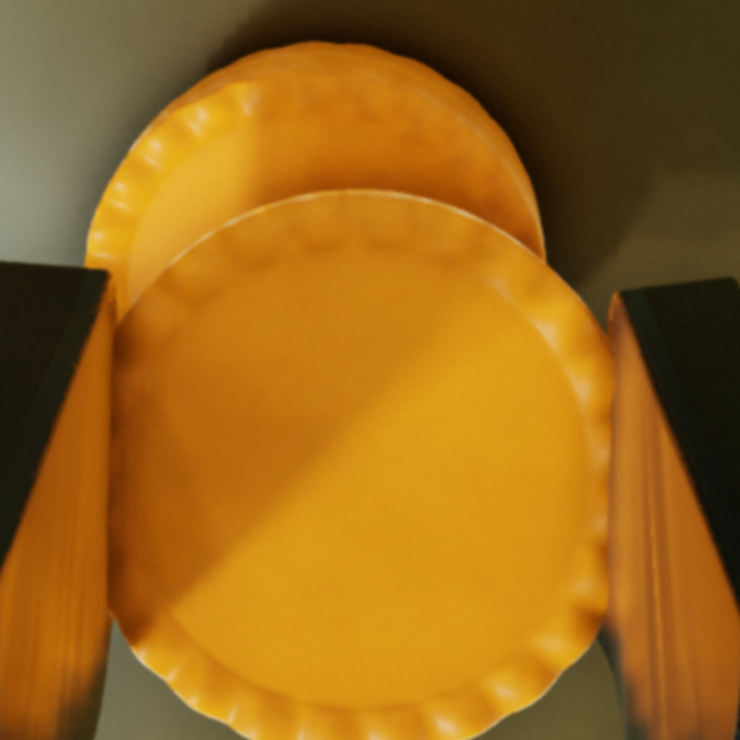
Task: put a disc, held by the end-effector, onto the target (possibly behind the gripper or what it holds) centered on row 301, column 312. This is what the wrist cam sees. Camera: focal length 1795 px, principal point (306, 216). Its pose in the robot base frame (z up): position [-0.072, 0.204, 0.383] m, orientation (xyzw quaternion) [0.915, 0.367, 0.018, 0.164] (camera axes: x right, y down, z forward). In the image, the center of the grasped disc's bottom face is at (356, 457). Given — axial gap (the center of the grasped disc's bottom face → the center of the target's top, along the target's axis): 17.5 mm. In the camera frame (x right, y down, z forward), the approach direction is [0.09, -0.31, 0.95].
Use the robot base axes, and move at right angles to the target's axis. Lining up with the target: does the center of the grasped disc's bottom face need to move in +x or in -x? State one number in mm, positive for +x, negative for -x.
-5.1

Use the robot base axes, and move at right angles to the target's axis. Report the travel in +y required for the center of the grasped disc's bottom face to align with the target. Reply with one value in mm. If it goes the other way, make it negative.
-0.5

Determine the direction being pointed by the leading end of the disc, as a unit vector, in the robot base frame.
[0.12, -0.23, -0.97]

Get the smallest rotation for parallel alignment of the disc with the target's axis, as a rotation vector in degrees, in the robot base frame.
[13, 7, 0]

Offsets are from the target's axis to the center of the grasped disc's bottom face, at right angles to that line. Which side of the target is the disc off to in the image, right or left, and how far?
Right, 4.5 mm

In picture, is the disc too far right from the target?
Yes

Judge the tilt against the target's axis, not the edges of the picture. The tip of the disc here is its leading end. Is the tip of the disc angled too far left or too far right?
Too far left

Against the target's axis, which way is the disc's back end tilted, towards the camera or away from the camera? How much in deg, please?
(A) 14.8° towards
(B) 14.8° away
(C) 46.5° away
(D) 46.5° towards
A

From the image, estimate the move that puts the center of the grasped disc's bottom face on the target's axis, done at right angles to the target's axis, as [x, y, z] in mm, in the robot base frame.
[-5.1, -0.5, 0.0]

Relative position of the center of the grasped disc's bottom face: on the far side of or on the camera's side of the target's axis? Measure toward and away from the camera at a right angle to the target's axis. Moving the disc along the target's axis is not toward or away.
far side
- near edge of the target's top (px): (352, 74)
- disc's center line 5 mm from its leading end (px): (357, 475)
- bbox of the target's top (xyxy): [82, 70, 549, 511]
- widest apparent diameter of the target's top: 471 px
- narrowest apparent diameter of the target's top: 431 px
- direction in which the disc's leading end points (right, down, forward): [0.02, -0.07, 1.00]
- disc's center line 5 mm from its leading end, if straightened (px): (351, 496)
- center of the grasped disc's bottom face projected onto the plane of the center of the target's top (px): (372, 345)
